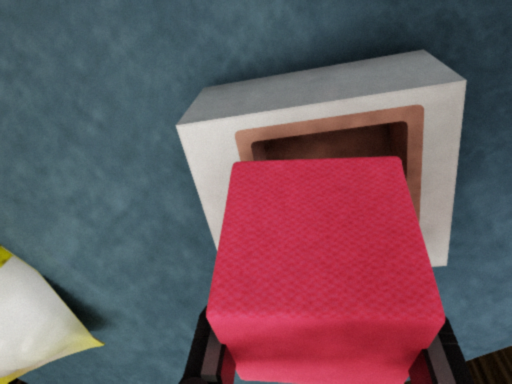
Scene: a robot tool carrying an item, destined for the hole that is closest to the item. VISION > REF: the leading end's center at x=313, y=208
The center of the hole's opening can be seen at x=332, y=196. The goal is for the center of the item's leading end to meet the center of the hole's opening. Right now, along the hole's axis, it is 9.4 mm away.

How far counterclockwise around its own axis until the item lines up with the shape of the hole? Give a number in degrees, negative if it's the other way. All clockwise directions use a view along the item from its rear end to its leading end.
+6
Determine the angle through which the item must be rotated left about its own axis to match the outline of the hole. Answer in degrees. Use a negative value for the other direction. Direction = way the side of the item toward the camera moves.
+6
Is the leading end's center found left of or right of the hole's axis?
Left
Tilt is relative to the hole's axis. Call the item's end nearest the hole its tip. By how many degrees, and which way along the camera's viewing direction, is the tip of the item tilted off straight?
16° toward the camera
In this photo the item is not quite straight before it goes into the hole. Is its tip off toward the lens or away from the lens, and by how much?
Toward the lens, 16°
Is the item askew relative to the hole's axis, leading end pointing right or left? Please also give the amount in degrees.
Right, 1 deg
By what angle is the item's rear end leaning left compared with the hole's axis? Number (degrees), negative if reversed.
+1
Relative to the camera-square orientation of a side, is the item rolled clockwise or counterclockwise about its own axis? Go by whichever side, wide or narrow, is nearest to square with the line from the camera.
Clockwise
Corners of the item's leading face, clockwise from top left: x=232, y=159, x=400, y=153, x=377, y=247, x=251, y=248
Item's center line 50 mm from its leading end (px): x=318, y=306
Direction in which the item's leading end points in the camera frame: [0.07, -0.75, 0.66]
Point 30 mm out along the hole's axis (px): x=337, y=234
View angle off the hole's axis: 34 deg
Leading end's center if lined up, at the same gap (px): x=334, y=207
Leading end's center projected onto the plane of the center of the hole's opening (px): x=312, y=198
